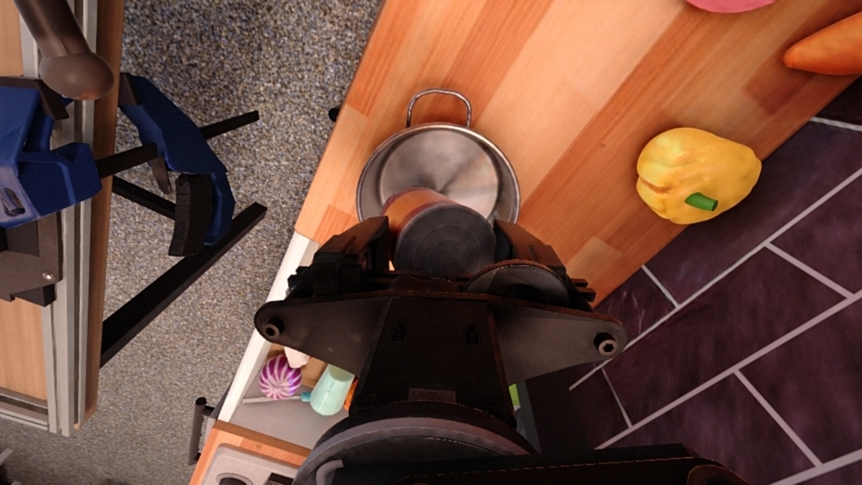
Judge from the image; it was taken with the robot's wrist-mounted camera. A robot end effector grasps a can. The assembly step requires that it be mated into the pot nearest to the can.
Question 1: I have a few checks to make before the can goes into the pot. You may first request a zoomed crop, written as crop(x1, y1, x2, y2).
crop(280, 10, 590, 320)
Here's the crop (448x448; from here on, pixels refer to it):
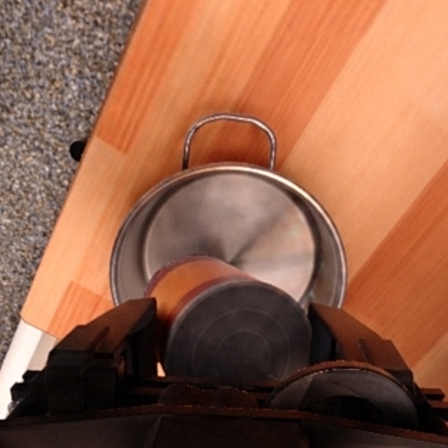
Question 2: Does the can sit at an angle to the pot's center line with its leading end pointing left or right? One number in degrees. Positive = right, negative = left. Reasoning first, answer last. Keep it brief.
Leading end at (195, 309)
50 mm back along its center line: (231, 346)
If it were straight, that would be at (182, 384)
The difference has a component of 44.0 px right
At about 3.26 px/mm, that's 44.0 / 3.26 = 13.5 mm
Its back end leans asin(13.5 / 50) = 16° that way, so its leading end points left
So: -16
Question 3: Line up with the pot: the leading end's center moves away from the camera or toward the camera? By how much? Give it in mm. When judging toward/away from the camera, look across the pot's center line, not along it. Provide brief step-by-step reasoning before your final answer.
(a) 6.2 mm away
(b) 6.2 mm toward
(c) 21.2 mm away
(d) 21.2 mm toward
Leading end at (195, 309), pot at (227, 288)
Gap along the axis ≈ 10.1 mm
Pushed straight in, it lands at (198, 298)
Its miss has a component of 13.4 px away from the camera
Scale that way ≈ 2.16 px/mm
Offset = 13.4 / 2.16 = 6.2 mm
So: b
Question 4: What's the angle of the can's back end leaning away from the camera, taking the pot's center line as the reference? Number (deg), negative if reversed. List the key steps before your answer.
Leading end at (195, 309)
50 mm back along its center line: (231, 346)
If it were straight, that would be at (182, 384)
The difference has a component of 36.2 px toward the camera
At about 2.68 px/mm, that's 36.2 / 2.68 = 13.5 mm
Its back end leans asin(13.5 / 50) = 16° that way, so its leading end points away from the camera
So: -16
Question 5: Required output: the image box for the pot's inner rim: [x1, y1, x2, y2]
[117, 173, 340, 378]
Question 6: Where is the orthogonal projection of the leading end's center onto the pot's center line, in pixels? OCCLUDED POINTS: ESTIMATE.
(226, 299)
